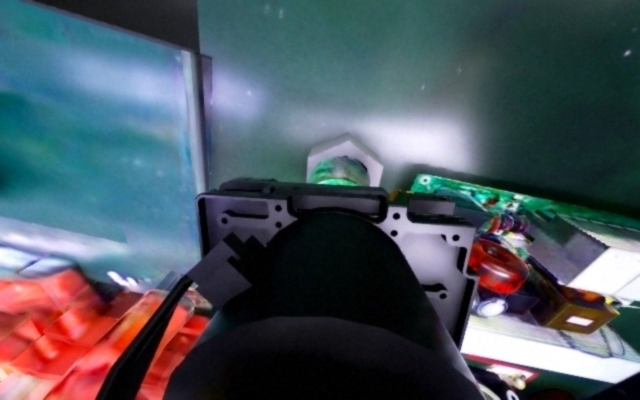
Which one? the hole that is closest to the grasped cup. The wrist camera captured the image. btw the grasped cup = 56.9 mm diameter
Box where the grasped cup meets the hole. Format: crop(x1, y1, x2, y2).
crop(280, 110, 400, 230)
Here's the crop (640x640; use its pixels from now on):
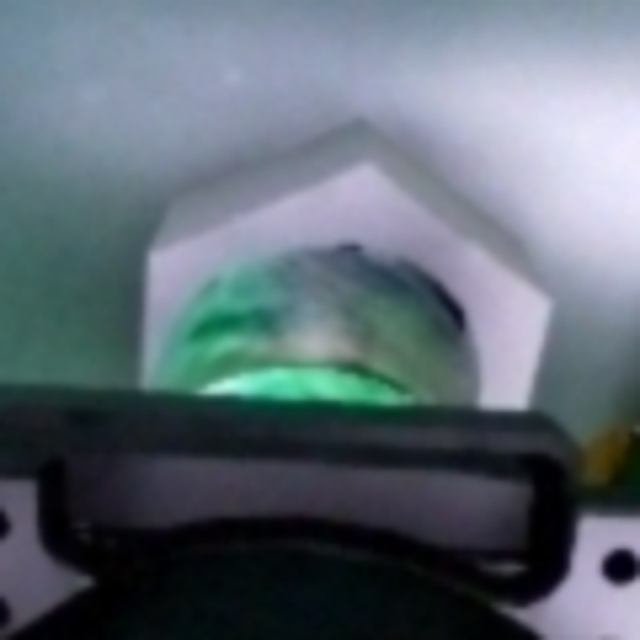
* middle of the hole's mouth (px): (332, 386)
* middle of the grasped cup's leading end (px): (312, 399)
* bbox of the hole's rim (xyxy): [188, 243, 482, 513]
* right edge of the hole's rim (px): (481, 385)
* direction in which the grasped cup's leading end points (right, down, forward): [0.11, -0.48, 0.87]
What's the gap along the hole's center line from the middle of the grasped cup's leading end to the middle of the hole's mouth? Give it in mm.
Hard to tell from this far: about 4 to 28 mm. A closer look would settle it.
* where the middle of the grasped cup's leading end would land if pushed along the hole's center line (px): (313, 347)
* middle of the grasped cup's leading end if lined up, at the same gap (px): (333, 441)
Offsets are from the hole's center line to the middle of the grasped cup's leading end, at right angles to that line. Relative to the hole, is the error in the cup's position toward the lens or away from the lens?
Toward the lens
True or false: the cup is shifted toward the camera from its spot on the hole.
True
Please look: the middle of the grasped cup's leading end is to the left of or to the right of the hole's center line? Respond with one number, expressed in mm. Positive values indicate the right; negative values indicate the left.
-4
